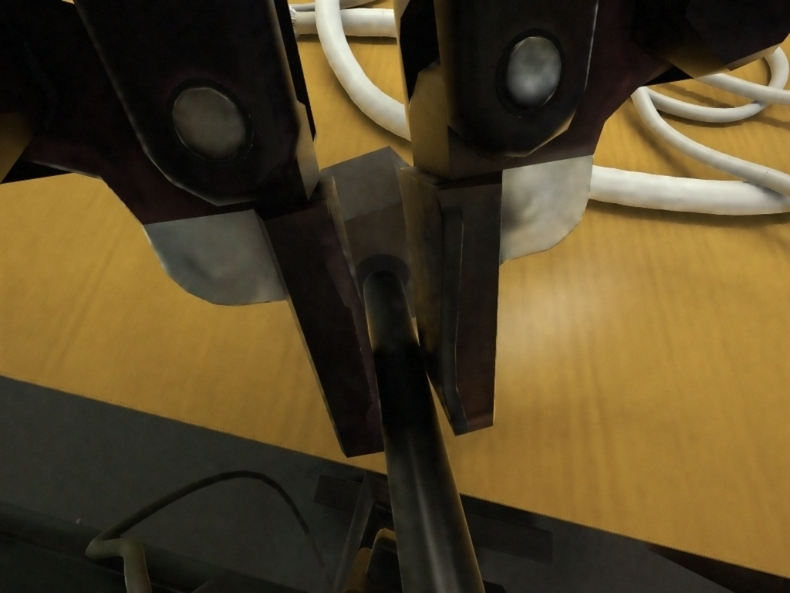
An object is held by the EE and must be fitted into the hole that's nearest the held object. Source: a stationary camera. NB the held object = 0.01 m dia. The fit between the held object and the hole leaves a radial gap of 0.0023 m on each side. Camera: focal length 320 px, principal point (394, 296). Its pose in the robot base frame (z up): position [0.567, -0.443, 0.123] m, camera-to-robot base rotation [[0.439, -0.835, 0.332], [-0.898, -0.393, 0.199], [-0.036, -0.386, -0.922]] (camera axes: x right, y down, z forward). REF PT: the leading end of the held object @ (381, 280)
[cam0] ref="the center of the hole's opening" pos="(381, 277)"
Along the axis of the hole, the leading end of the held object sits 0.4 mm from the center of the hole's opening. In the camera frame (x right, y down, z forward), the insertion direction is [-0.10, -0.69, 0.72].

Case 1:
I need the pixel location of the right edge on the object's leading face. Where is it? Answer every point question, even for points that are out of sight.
(399, 277)
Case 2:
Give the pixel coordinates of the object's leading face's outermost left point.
(363, 282)
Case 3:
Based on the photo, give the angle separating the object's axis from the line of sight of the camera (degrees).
41
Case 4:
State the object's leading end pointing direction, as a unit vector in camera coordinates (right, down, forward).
[-0.16, -0.68, 0.71]
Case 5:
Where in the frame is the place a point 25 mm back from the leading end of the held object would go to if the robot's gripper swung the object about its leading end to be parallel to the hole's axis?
(390, 360)
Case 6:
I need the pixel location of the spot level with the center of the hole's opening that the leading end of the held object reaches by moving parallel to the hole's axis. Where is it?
(381, 279)
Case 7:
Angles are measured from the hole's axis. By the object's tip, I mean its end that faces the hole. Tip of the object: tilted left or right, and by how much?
Left by 3°
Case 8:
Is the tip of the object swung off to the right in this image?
No.
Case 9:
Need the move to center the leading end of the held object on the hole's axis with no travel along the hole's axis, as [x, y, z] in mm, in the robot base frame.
[0.3, 0.0, 0.6]
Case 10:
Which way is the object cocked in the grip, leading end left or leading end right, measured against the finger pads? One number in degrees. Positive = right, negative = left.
+1
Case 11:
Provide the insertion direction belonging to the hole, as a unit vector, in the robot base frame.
[0.77, 0.50, -0.40]
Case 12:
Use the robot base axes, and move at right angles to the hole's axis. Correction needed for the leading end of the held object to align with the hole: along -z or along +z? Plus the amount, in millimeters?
1 mm +z
